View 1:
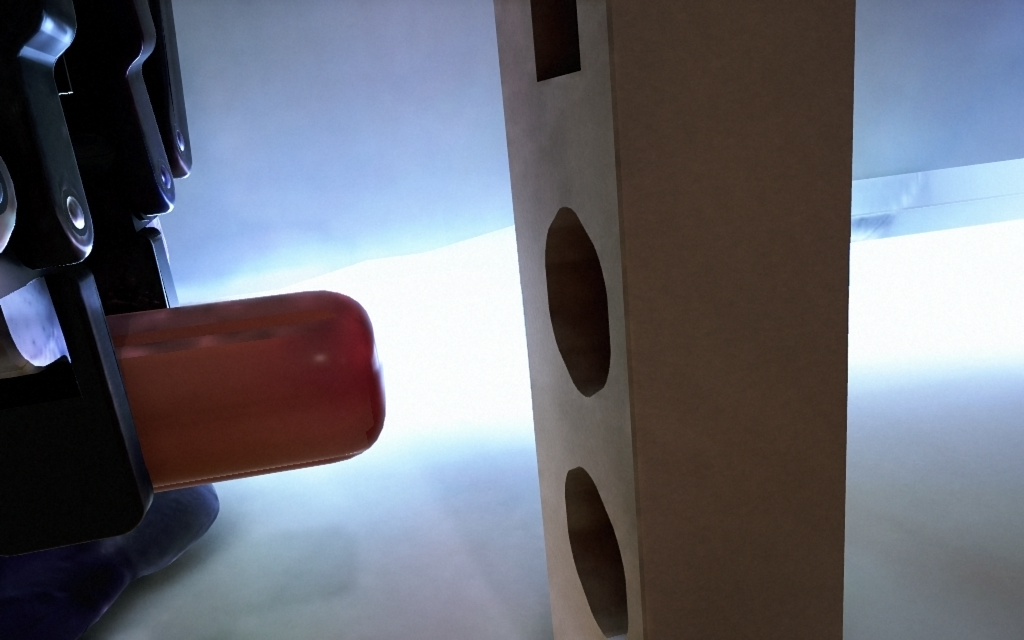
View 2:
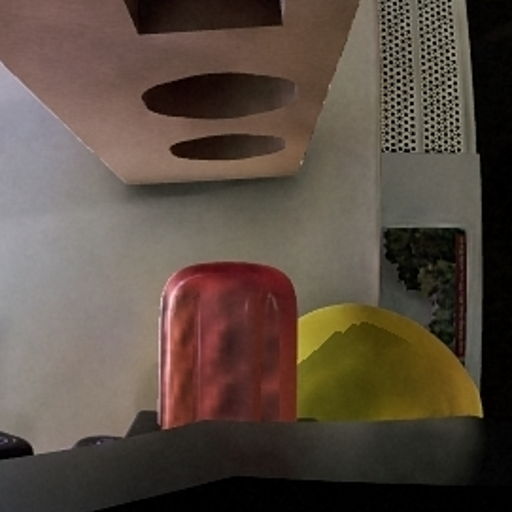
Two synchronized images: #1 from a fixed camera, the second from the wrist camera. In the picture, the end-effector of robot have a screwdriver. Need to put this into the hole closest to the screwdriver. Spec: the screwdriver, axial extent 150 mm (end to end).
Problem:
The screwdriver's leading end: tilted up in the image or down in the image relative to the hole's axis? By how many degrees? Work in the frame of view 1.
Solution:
1 degree down
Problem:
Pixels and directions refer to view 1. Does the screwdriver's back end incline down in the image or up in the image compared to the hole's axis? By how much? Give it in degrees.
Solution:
1 degree up
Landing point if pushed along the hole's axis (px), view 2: (221, 106)
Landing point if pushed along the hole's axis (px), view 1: (576, 335)
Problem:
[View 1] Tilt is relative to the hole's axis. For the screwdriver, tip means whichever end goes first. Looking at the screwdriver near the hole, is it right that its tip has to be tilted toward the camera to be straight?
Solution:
No
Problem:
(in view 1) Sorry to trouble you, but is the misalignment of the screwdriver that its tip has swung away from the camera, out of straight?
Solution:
No
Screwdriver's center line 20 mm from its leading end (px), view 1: (262, 385)
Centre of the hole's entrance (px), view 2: (220, 98)
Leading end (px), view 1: (384, 368)
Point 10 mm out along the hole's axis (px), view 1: (520, 311)
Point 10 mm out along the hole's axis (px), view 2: (223, 144)
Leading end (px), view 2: (229, 262)
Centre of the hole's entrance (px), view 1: (574, 303)
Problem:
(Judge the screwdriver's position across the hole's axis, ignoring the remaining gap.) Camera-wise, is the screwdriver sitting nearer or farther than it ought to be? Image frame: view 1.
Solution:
farther
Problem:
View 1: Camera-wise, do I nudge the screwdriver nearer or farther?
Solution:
nearer
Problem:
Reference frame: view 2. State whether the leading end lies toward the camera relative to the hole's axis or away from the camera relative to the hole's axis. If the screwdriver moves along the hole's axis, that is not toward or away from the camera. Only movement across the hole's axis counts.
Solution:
Away
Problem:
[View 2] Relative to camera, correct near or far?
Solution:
Near
